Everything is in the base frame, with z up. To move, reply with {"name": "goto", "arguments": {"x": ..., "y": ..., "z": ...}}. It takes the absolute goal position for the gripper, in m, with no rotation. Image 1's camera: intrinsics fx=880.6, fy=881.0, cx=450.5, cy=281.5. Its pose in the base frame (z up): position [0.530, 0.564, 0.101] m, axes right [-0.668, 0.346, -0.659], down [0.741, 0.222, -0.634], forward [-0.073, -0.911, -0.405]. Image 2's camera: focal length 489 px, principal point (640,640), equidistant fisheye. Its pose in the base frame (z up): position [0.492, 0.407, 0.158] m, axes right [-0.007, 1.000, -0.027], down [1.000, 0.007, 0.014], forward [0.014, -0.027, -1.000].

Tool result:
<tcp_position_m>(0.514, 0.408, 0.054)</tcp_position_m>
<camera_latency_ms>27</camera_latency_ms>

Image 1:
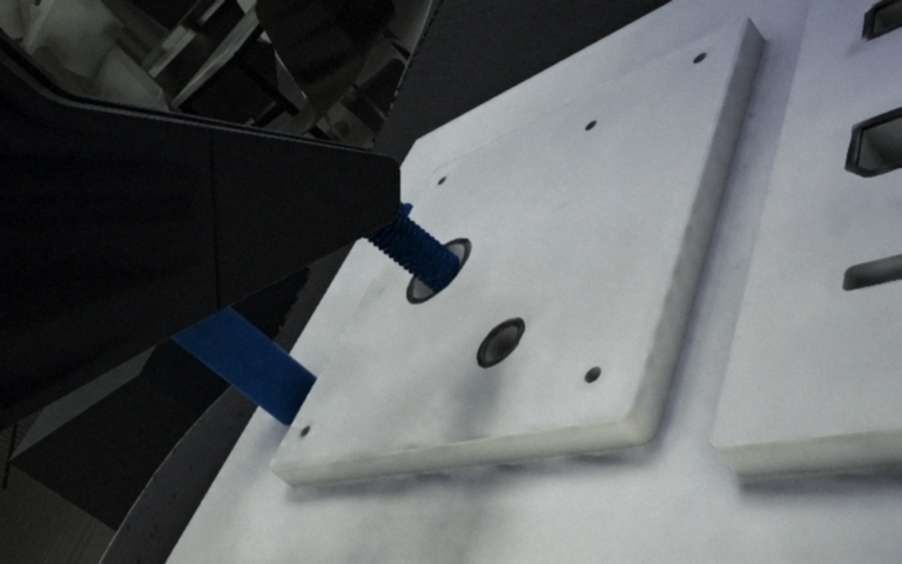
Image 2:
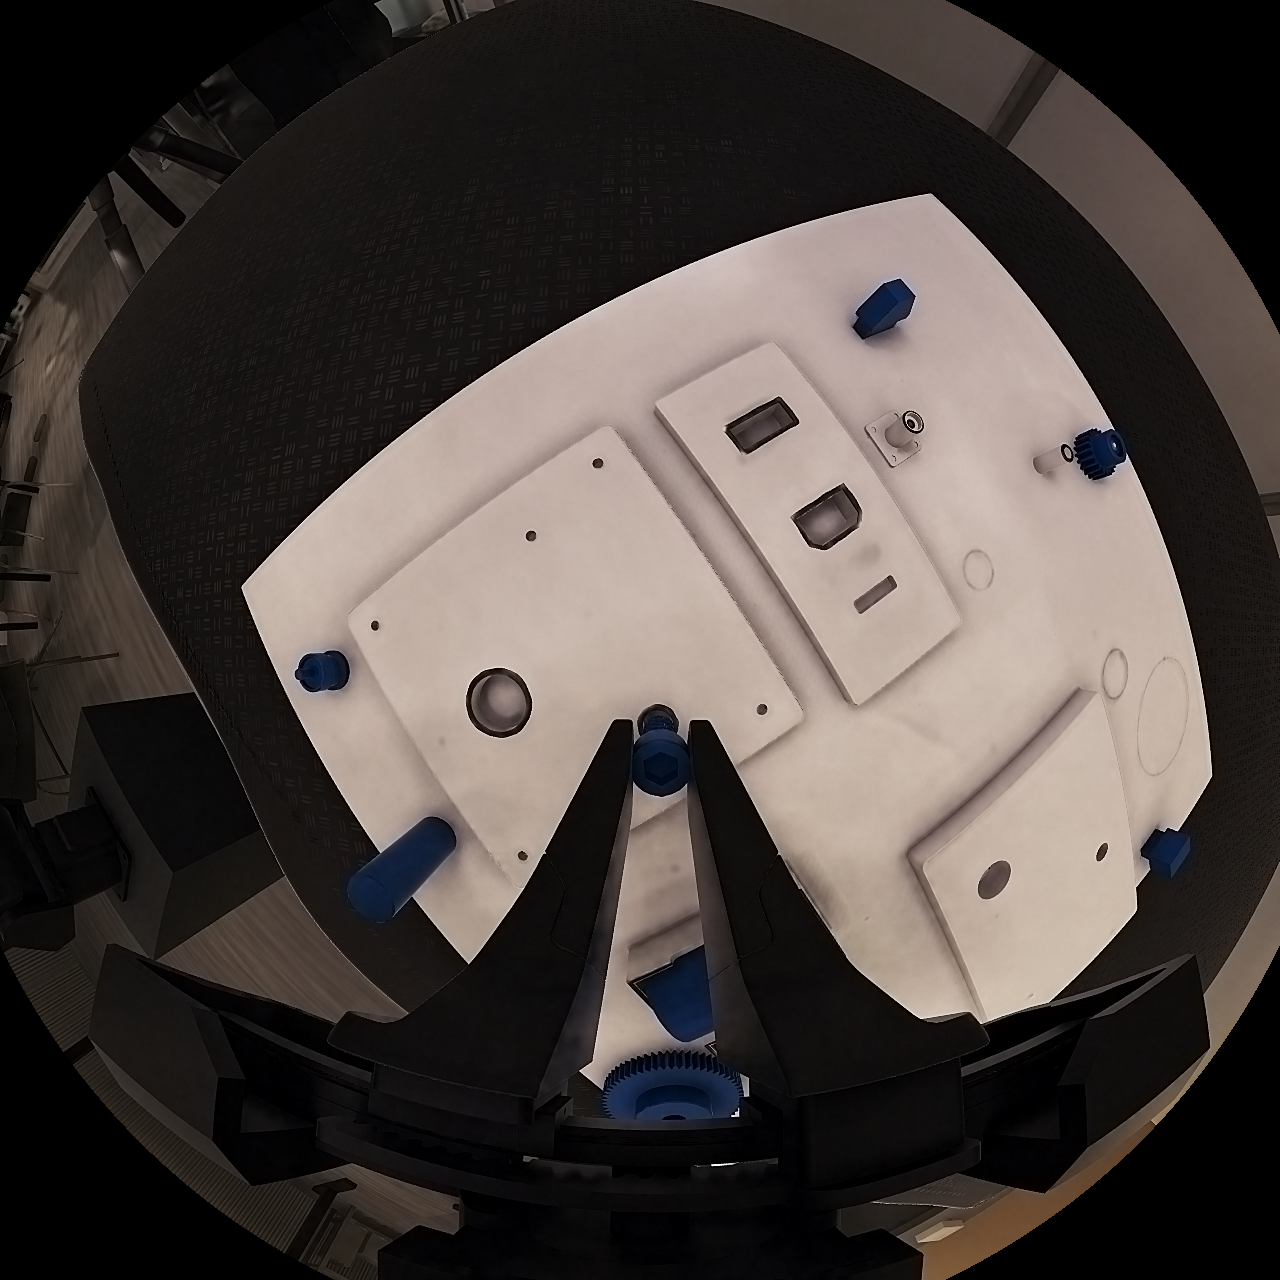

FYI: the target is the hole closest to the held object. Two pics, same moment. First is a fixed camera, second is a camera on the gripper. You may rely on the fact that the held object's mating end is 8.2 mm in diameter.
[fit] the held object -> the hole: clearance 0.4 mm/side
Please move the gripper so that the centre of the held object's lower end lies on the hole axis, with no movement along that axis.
{"name": "goto", "arguments": {"x": 0.516, "y": 0.408, "z": 0.054}}
